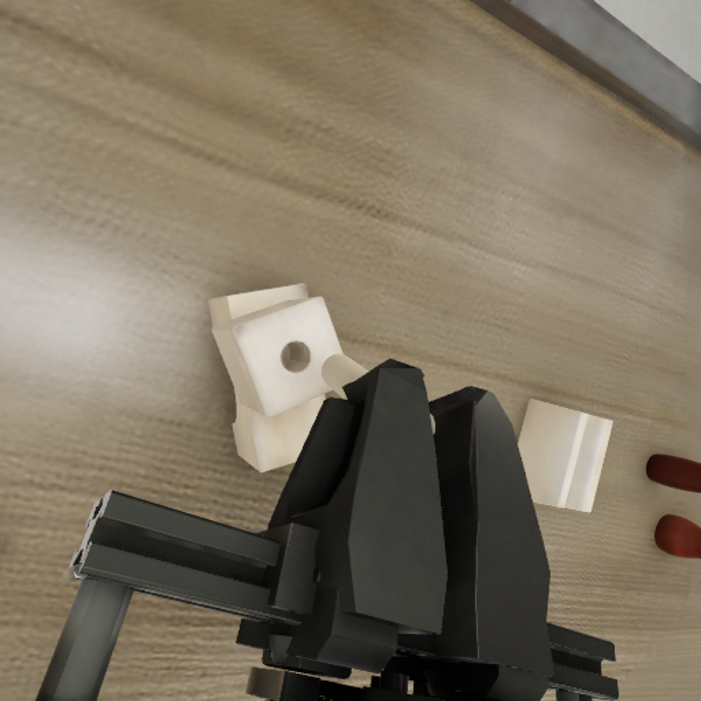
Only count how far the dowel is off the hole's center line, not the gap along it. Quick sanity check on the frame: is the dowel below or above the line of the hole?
Below
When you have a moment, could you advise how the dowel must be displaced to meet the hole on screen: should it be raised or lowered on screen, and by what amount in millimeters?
Raised, 2 mm
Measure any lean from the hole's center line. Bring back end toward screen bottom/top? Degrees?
Toward screen top, 11°
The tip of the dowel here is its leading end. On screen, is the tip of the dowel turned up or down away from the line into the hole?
up
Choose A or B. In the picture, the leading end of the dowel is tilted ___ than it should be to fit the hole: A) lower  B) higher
B
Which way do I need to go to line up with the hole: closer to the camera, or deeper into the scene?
Closer to the camera.
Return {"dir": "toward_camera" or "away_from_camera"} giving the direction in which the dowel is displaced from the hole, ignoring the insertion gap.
{"dir": "away_from_camera"}
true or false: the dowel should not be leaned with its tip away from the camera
true
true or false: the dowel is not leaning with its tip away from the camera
false
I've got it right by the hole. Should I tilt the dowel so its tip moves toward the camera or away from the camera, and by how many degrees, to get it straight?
Tip toward the camera, 4°
